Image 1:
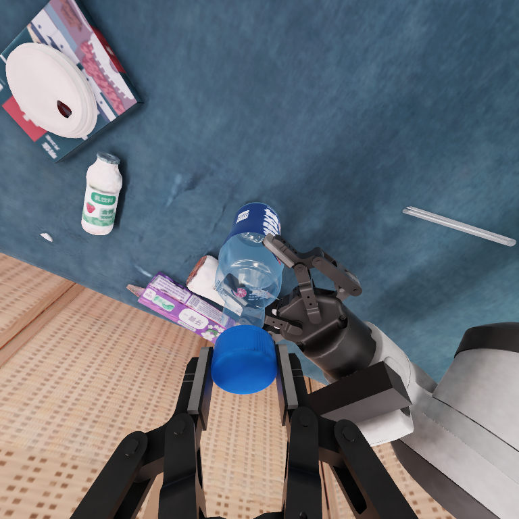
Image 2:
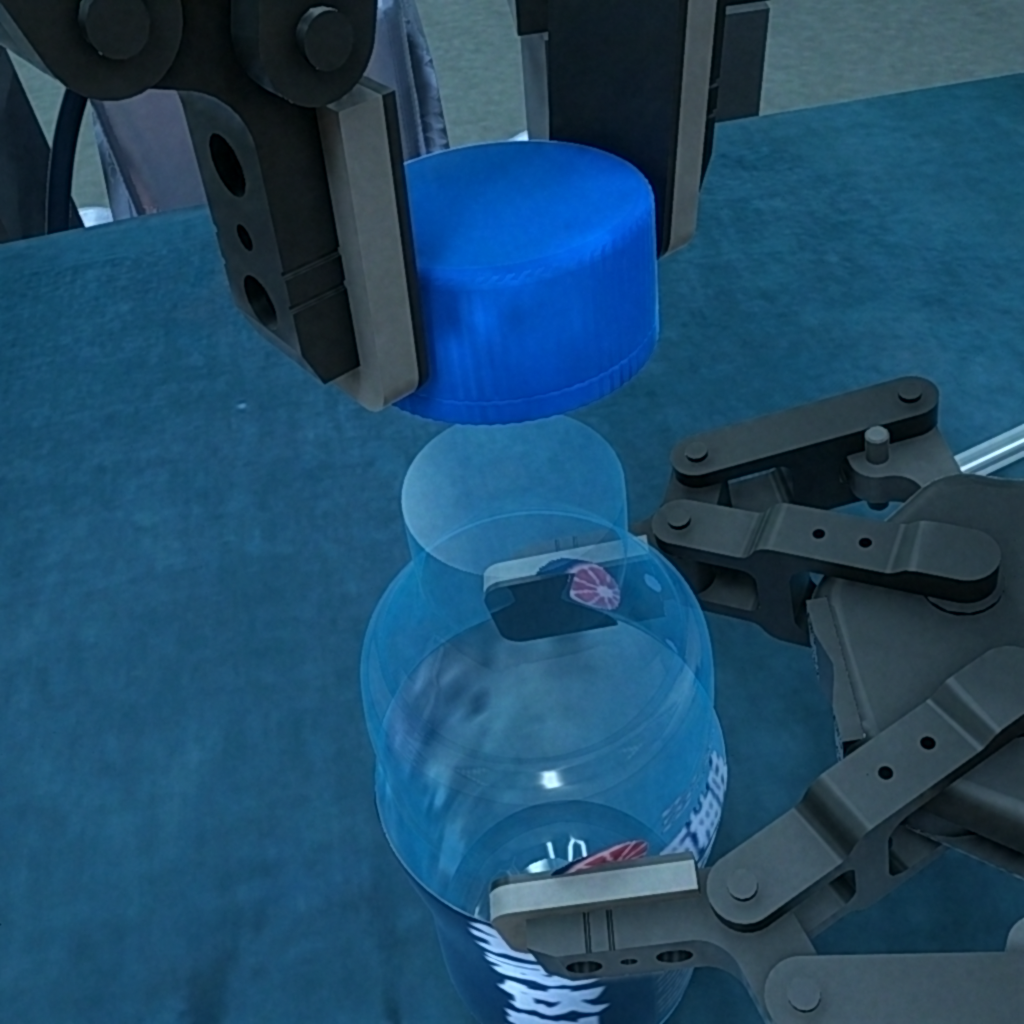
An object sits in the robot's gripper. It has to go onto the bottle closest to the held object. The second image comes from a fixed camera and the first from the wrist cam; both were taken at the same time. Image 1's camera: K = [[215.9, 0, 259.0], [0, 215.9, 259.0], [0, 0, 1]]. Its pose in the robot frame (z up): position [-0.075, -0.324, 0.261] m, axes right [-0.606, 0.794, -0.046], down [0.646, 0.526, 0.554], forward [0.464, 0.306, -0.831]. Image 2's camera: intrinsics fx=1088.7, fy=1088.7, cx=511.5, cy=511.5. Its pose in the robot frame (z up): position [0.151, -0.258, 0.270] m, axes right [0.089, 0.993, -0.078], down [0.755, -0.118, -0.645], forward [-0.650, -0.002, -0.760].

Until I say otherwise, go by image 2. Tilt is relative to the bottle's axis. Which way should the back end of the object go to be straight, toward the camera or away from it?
Toward the camera, by 10°.
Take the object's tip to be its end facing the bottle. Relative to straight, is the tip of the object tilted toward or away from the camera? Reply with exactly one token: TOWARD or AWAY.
TOWARD
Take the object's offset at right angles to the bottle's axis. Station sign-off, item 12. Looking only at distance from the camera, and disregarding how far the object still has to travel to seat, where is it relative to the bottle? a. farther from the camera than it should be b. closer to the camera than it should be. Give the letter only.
a
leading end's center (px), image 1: [244, 347]
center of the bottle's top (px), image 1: [242, 321]
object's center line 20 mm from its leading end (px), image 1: [244, 374]
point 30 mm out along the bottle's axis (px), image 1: [237, 357]
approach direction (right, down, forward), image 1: [0.05, -0.55, 0.83]
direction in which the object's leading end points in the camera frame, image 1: [-0.05, -0.43, 0.90]
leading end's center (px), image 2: [507, 339]
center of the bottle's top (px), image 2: [512, 486]
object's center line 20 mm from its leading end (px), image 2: [490, 199]
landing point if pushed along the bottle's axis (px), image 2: [520, 461]
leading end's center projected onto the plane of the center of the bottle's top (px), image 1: [247, 319]
